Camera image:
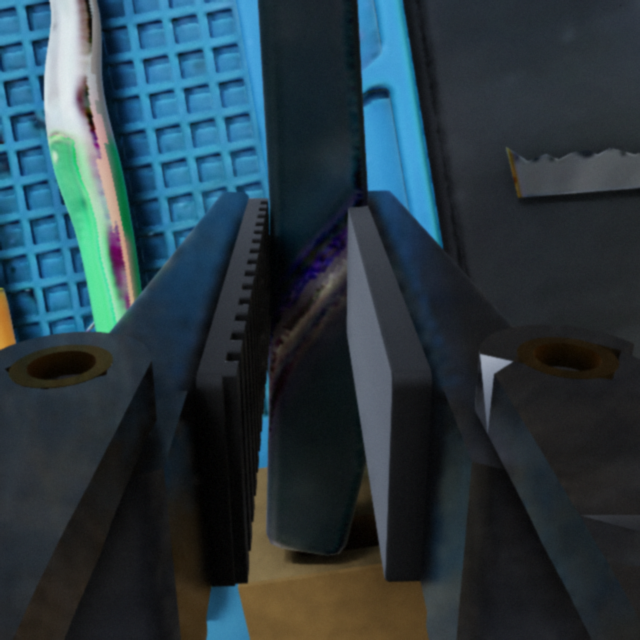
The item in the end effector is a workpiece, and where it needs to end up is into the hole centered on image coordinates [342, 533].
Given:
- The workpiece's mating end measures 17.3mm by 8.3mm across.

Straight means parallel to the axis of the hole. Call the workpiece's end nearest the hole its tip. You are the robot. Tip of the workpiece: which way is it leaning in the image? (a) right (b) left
b
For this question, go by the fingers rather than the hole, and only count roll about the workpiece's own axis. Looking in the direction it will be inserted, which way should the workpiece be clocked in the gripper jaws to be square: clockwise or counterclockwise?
Counterclockwise
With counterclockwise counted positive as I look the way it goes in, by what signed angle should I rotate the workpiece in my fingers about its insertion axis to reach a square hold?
2°
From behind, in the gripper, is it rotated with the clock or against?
with
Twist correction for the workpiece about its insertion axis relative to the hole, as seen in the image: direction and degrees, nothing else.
counterclockwise 3°
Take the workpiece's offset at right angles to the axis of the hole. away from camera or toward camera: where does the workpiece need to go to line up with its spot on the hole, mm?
away from camera, 5.4 mm
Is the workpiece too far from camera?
No
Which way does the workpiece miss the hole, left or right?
left
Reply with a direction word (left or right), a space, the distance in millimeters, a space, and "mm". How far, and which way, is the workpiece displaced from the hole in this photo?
left 5.4 mm
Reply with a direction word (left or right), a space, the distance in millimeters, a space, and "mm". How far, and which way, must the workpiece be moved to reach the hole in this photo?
right 5.4 mm
